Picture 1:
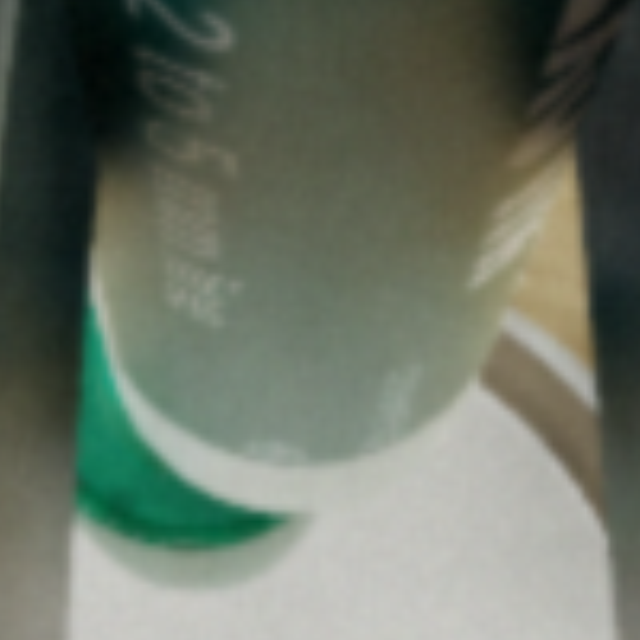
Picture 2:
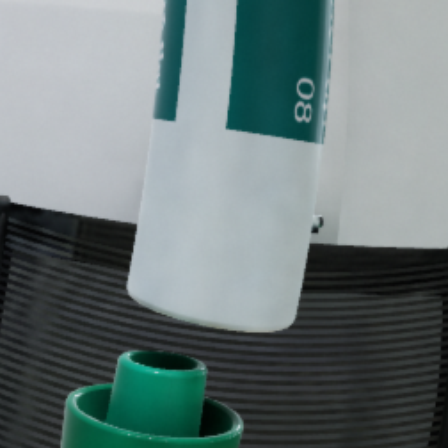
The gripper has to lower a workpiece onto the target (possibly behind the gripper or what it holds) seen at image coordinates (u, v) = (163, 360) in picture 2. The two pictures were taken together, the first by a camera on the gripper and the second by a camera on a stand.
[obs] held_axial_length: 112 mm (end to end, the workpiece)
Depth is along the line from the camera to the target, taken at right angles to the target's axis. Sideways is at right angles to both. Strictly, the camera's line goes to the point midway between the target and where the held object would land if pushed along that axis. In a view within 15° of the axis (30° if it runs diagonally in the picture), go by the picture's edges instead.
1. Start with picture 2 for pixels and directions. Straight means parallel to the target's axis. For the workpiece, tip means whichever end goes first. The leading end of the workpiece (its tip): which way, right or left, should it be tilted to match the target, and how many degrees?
Right, 3°

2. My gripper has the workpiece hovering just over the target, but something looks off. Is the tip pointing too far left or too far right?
Too far left.

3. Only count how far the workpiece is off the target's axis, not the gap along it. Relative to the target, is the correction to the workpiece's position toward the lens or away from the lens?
Toward the lens

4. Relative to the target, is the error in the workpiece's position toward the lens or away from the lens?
Away from the lens

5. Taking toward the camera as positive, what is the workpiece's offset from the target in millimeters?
-4 mm

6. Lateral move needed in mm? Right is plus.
-4 mm

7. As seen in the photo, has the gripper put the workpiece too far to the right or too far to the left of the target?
It has put it too far to the right.

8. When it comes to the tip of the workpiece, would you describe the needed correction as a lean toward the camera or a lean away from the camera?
Toward

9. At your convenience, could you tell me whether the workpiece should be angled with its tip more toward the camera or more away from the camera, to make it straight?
Toward

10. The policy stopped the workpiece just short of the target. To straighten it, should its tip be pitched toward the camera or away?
Its tip should be pitched toward the camera.
